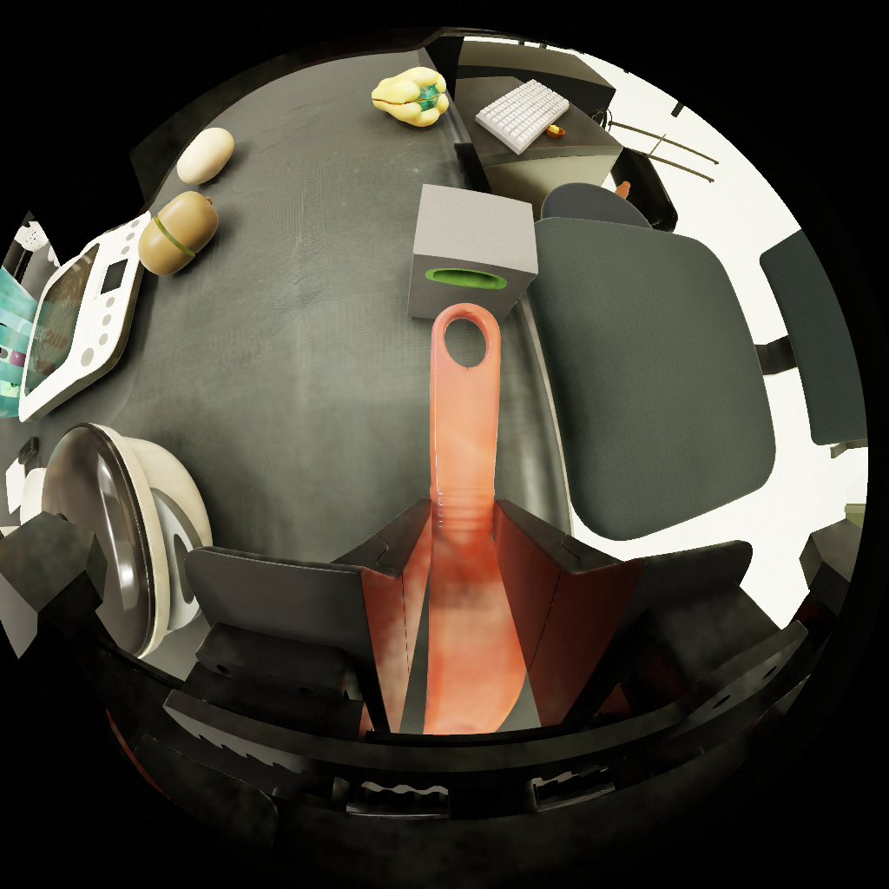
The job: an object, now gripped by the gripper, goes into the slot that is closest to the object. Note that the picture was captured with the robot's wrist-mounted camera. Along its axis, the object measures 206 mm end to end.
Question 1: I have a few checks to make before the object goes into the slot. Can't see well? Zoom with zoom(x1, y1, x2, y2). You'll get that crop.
zoom(210, 220, 590, 600)
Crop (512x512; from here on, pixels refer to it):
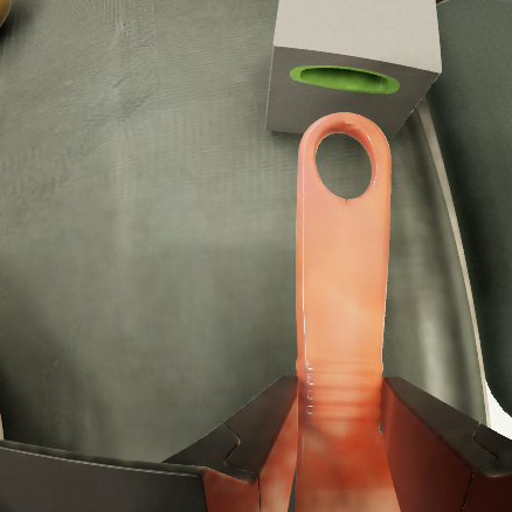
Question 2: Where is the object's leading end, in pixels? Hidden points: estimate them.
(345, 115)
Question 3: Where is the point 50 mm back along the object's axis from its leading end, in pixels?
(347, 304)
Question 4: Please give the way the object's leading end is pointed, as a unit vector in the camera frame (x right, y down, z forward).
[0.00, -1.00, 0.01]
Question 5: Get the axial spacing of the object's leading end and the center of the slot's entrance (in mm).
14.6 mm
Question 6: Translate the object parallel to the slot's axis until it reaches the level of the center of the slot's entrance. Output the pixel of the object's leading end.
(347, 71)
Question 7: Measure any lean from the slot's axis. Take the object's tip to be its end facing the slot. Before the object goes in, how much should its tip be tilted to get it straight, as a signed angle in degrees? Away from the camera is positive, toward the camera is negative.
+5°
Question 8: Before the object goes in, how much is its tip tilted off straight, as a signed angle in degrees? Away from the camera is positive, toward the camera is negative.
-5°
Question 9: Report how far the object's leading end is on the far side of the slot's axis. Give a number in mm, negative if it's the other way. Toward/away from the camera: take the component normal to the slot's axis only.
-3.8
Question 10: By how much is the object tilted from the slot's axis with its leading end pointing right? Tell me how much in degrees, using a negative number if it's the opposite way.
-3
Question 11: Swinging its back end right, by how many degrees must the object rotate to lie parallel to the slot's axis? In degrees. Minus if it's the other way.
-3
